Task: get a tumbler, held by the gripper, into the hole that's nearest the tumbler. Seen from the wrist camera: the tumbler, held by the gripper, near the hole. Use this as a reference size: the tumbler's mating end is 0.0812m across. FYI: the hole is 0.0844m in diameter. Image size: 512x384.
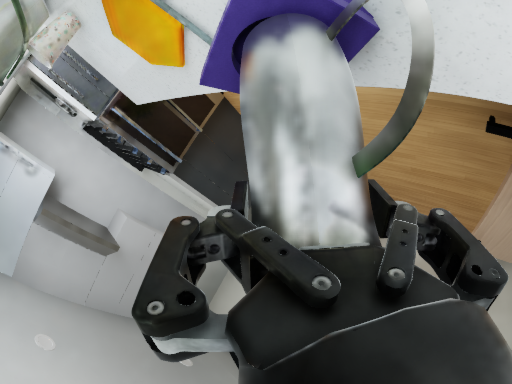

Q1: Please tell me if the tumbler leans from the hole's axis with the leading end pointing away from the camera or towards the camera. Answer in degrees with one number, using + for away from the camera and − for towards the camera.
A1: -1
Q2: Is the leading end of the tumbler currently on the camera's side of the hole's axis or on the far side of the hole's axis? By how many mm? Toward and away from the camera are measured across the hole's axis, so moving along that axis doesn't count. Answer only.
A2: 6.7 mm to the camera's side
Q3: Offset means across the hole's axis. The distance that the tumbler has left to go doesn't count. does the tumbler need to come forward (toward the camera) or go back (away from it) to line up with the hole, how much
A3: back, 6.7 mm
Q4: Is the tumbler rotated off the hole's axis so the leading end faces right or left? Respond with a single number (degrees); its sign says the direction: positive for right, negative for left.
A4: 0
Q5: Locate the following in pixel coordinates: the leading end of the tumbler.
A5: [290, 51]
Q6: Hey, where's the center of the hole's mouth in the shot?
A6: [280, 56]
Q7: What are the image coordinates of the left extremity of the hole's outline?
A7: [232, 64]
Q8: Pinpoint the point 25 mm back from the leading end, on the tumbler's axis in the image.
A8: [293, 70]
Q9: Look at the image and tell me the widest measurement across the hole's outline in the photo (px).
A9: 97
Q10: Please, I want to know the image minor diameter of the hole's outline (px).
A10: 74
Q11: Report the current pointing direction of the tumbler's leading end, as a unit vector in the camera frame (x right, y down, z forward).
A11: [-0.02, -0.94, 0.35]
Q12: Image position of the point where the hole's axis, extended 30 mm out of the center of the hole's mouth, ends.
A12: [283, 79]
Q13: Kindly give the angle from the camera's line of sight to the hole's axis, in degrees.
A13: 39
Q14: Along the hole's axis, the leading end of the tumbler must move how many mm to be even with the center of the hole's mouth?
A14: 1.9 mm
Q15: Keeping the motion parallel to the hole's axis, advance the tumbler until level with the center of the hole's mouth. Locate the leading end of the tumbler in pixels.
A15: [290, 49]
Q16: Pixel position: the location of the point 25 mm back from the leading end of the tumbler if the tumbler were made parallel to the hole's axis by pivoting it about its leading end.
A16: [293, 69]
